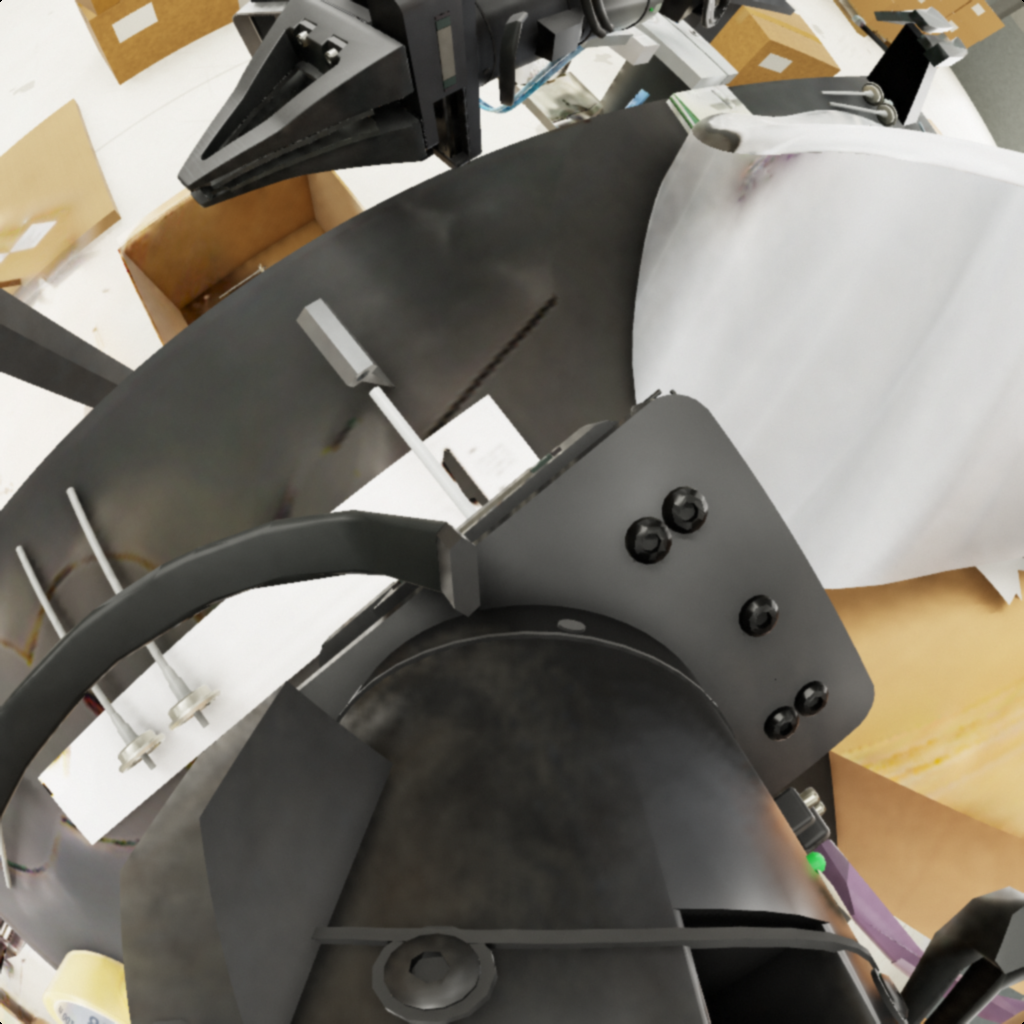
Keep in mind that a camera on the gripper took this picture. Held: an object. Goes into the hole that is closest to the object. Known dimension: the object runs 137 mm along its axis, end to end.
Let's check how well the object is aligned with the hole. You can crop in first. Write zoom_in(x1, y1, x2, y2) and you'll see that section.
zoom_in(330, 350, 430, 450)
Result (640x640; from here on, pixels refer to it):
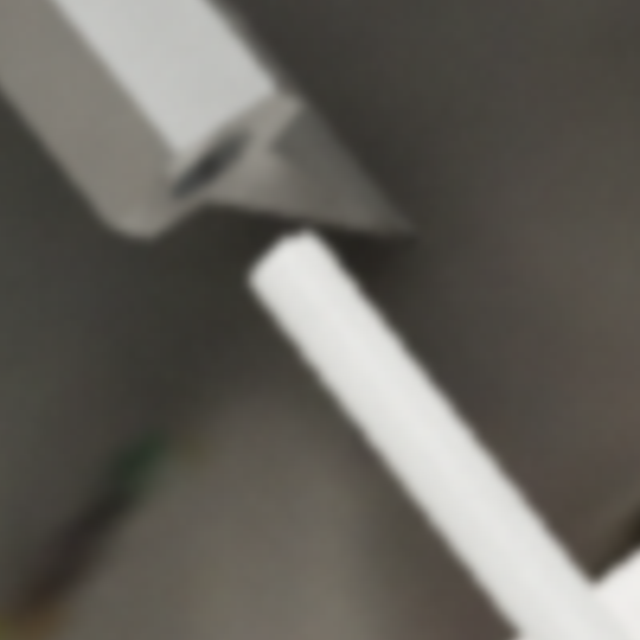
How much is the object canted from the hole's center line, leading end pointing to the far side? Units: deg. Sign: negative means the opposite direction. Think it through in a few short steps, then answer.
If it were straight, the object would be seen about 78° from end-on
It's seen about 64° from end-on
Its rear end leans 78 - 64 = 14° to the near side, so its leading end points to the far side
Answer: 14
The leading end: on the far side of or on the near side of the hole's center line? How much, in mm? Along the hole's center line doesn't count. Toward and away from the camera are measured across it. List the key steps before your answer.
Leading end at (284,261), hole at (211,165)
Gap along the axis ≈ 7.1 mm
Pushed straight in, it lands at (207,166)
Its miss has a component of 1.3 px to the near side
Scale that way ≈ 4.32 px/mm
Offset = 1.3 / 4.32 = 0.3 mm
Answer: 0.3 mm to the near side
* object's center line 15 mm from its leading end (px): (436,457)
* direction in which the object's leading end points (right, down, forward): [-0.63, -0.77, 0.09]
